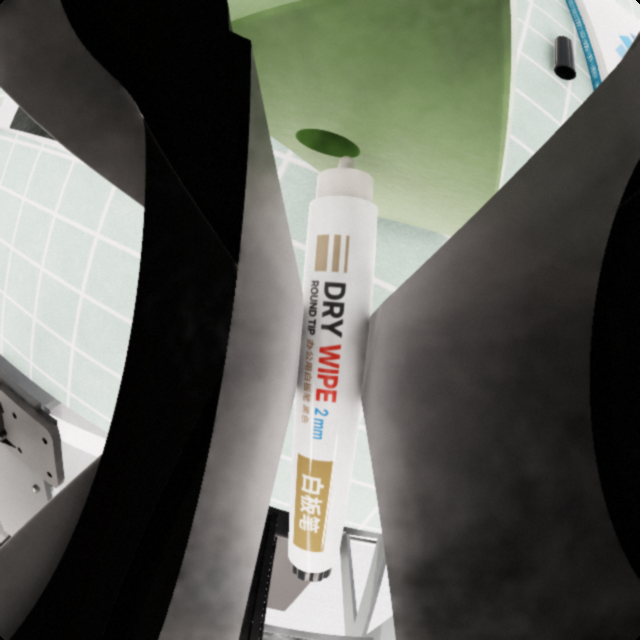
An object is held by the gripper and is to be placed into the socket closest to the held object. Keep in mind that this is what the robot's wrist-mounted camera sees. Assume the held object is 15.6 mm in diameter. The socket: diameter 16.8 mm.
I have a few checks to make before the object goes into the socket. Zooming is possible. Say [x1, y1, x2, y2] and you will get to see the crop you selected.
[180, 90, 490, 400]
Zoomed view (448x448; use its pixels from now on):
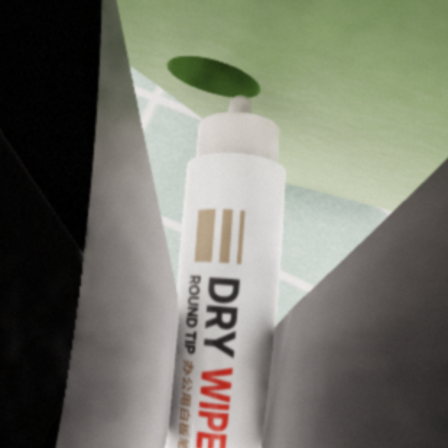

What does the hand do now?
Swing the object's back end 12° left and 9° away from the camera, pivoting on its leading end. Move the object 5.4 mm left and 2.7 mm away from the camera. Then slide it straight in.

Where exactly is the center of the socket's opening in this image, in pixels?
[213, 78]

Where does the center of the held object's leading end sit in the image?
[241, 96]

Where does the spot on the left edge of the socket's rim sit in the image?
[166, 65]

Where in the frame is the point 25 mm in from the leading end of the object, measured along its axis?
[231, 241]

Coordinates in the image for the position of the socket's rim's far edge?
[210, 92]

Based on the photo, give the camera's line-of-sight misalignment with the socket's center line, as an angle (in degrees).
69°

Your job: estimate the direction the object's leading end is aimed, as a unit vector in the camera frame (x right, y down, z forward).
[0.08, -1.00, -0.06]

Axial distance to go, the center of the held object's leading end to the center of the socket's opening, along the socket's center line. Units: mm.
2.7 mm

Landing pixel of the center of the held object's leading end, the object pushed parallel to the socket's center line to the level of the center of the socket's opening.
[245, 82]

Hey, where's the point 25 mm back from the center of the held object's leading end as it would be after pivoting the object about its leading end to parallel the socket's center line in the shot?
[198, 236]
